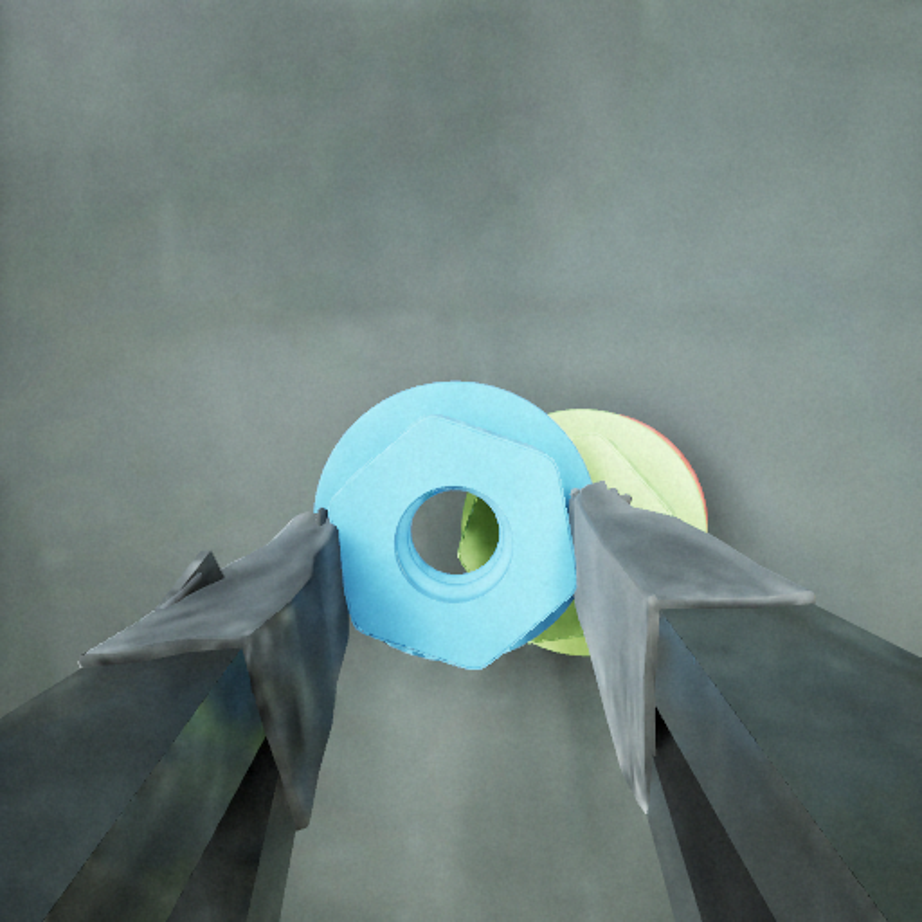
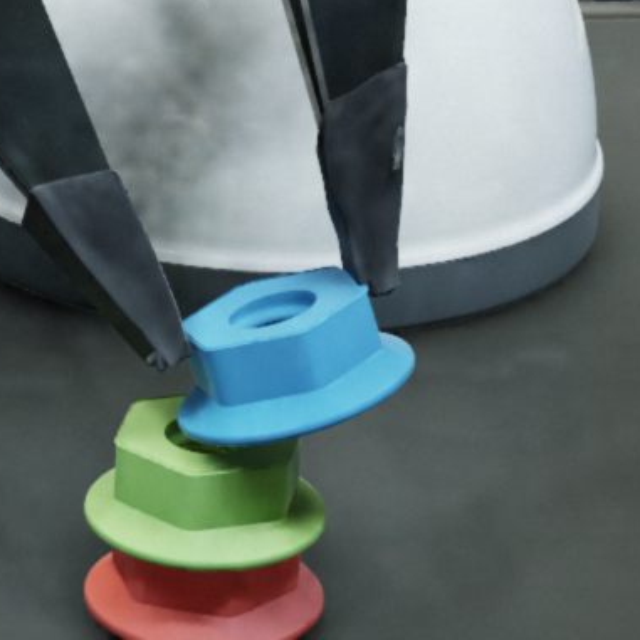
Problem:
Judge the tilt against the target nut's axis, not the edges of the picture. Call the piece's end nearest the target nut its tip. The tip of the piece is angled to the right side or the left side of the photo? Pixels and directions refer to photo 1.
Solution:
It is angled to the left side.
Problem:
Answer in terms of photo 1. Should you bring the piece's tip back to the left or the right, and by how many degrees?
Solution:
The right, 18°
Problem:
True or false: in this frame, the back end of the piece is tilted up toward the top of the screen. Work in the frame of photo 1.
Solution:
False
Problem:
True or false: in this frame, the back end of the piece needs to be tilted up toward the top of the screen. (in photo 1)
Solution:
True
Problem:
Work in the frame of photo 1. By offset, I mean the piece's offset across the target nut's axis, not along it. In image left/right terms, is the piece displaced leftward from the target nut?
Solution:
Yes
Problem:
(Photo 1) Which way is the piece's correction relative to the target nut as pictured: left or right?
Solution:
Right
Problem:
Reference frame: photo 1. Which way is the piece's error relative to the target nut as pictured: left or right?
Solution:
Left
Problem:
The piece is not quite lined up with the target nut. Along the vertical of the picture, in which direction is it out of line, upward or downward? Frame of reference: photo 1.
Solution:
Upward
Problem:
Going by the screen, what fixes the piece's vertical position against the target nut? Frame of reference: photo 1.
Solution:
Bring it lower
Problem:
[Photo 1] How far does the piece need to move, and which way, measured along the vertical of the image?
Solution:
2 mm toward the bottom
